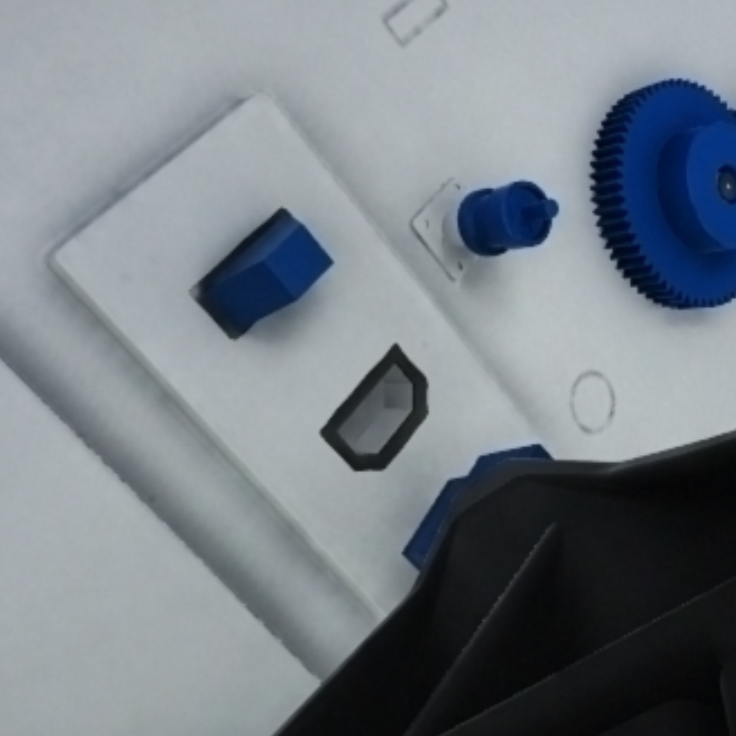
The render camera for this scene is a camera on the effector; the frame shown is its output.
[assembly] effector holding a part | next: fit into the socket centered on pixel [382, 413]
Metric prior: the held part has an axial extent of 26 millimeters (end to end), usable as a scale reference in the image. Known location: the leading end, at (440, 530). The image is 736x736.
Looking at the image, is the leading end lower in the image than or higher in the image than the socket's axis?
lower

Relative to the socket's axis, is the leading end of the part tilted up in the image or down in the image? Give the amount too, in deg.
12° down

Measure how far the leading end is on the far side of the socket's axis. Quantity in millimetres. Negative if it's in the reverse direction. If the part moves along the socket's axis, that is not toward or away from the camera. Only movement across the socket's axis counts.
+8.6

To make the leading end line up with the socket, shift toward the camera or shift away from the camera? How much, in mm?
8.6 mm toward
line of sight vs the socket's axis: 31°
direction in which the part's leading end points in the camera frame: [-0.56, 0.35, 0.75]
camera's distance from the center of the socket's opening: 16.9 cm
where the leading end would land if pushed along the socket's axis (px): (402, 520)
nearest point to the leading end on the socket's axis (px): (418, 416)
